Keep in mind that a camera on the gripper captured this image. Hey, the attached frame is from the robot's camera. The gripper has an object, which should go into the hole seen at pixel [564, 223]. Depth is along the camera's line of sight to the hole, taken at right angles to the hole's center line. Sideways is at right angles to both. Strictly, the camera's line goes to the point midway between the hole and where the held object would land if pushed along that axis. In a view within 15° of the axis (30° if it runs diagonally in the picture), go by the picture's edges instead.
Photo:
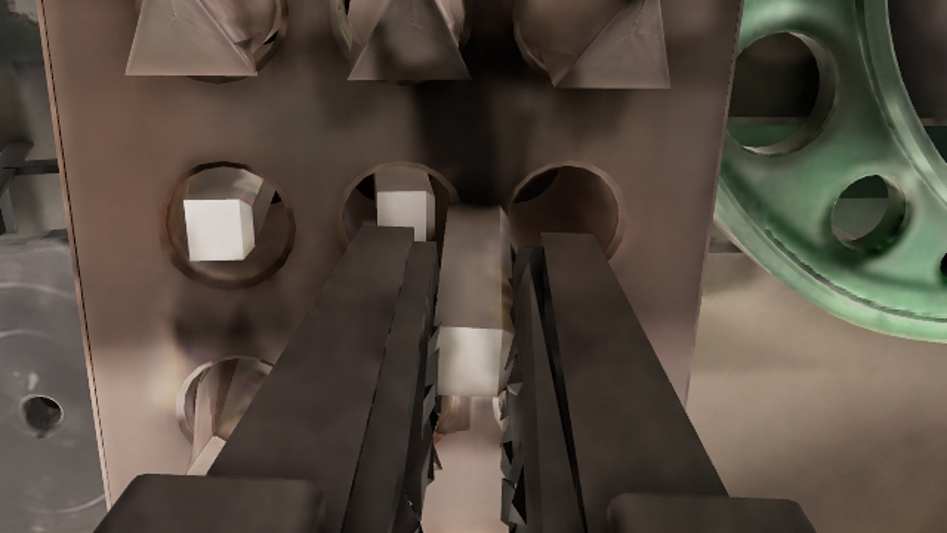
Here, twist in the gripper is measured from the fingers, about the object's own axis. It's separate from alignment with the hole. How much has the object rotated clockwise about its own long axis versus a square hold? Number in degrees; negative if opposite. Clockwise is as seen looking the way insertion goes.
1

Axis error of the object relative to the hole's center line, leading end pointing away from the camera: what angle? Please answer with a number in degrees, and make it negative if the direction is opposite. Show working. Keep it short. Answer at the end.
Leading end at [477, 231]
20 mm back along its center line: [473, 337]
If it were straight, that would be at [512, 310]
The difference has a component of 4.4 px away from the camera
At about 11.74 px/mm, that's 4.4 / 11.74 = 0.4 mm
Its rear end leans asin(0.4 / 20) = 1° that way, so its leading end points toward the camera
Answer: -1

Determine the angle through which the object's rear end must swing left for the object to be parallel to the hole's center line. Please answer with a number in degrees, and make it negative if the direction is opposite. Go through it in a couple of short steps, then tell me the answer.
Leading end at [477, 231]
20 mm back along its center line: [473, 337]
If it were straight, that would be at [512, 310]
The difference has a component of 48.1 px left
At about 12.89 px/mm, that's 48.1 / 12.89 = 3.7 mm
Its rear end leans asin(3.7 / 20) = 11° that way, so its leading end points right
Answer: -11

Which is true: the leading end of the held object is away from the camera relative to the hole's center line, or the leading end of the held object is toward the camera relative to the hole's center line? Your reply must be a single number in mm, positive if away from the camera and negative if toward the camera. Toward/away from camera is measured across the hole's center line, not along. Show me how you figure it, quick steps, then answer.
Leading end at [477, 231], hole at [564, 223]
Gap along the axis ≈ 2.1 mm
Pushed straight in, it lands at [475, 225]
Its miss has a component of 45.3 px toward the camera
Scale that way ≈ 9.15 px/mm
Offset = 45.3 / 9.15 = 5.0 mm
Answer: -5.0

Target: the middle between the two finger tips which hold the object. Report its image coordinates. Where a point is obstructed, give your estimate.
[473, 319]

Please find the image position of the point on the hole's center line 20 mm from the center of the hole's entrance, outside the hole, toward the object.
[622, 296]

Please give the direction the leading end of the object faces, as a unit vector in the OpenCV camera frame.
[0.02, -0.45, 0.89]

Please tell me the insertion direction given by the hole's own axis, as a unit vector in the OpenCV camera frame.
[-0.13, -0.34, 0.93]
